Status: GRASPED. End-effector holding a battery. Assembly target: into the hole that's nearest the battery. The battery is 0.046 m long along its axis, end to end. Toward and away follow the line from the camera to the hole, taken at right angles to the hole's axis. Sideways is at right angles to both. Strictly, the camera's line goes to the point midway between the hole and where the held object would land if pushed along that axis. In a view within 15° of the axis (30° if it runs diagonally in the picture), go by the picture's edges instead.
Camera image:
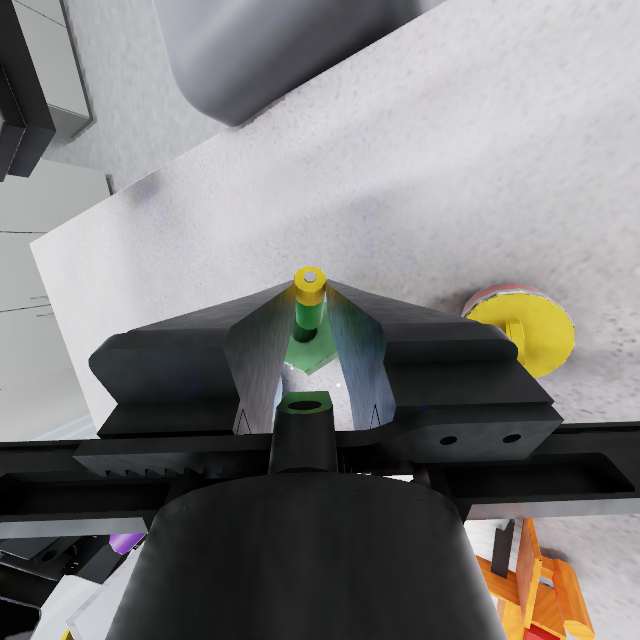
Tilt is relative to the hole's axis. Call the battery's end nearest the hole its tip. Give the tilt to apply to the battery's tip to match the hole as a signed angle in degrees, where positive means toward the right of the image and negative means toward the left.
+9°
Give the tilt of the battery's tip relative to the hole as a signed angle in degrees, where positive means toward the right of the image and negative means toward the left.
-9°
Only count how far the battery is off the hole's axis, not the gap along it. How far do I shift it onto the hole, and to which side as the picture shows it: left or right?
6.2 mm to the left
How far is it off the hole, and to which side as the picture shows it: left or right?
6.2 mm to the right
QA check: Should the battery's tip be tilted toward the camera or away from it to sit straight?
The tip should be tilted 6° away from the camera.
